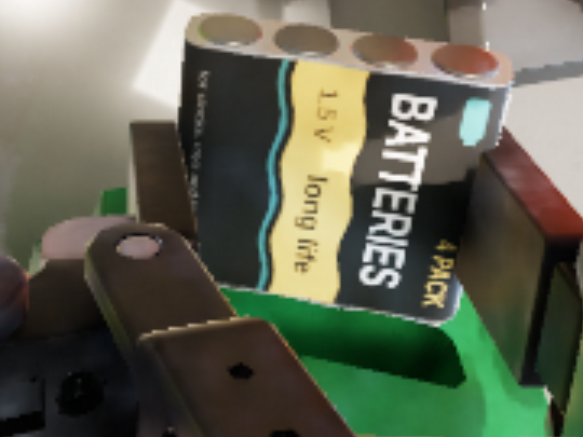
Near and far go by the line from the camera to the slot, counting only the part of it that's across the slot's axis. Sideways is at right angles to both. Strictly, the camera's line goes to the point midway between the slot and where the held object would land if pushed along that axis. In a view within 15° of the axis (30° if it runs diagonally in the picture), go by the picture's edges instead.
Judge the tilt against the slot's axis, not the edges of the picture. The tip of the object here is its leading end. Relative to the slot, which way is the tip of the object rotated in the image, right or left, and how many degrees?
Right, 16 degrees
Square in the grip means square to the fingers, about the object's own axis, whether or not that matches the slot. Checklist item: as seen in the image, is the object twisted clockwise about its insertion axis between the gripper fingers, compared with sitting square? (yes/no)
Yes
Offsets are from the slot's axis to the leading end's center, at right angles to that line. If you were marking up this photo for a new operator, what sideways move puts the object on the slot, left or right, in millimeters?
Right, 6.4 mm
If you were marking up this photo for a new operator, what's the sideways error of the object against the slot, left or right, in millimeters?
Left, 6.4 mm
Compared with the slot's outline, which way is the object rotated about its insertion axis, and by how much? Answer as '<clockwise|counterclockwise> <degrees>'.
clockwise 14
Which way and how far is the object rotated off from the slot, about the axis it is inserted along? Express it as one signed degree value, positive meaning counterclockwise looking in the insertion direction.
-14°
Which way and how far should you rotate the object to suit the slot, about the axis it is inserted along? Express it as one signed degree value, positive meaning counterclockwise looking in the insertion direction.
+14°
